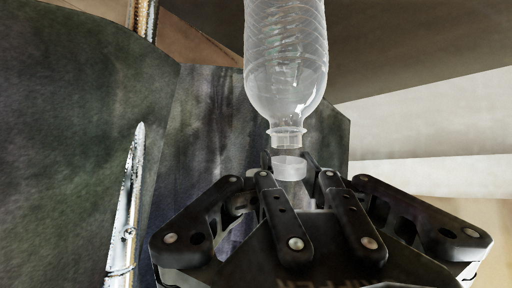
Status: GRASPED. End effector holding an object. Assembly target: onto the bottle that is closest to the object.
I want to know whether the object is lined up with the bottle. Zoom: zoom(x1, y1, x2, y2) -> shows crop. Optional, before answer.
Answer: zoom(240, 110, 340, 210)
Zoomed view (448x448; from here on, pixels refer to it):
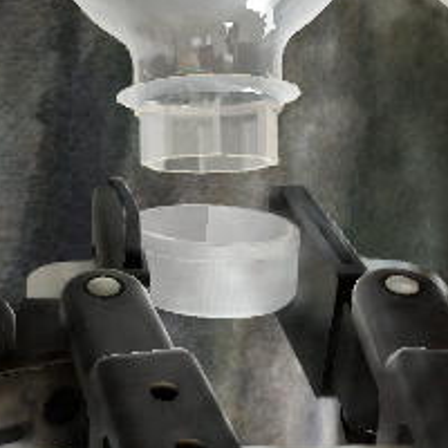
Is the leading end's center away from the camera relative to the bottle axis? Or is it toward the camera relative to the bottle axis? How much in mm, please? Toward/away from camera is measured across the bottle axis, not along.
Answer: Hard to tell from this view: somewhere between 2 mm toward and 9 mm away. A closer look or another angle would help.
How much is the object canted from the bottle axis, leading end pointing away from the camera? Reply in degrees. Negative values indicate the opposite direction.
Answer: -18
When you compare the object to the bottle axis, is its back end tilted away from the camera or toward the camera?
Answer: away
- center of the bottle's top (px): (209, 164)
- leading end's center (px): (213, 222)
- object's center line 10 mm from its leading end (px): (210, 280)
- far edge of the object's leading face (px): (214, 204)
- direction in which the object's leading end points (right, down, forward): [0.02, -0.99, -0.16]
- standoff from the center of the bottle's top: 10 mm
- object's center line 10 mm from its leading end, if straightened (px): (214, 282)
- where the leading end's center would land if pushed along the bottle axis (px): (211, 164)
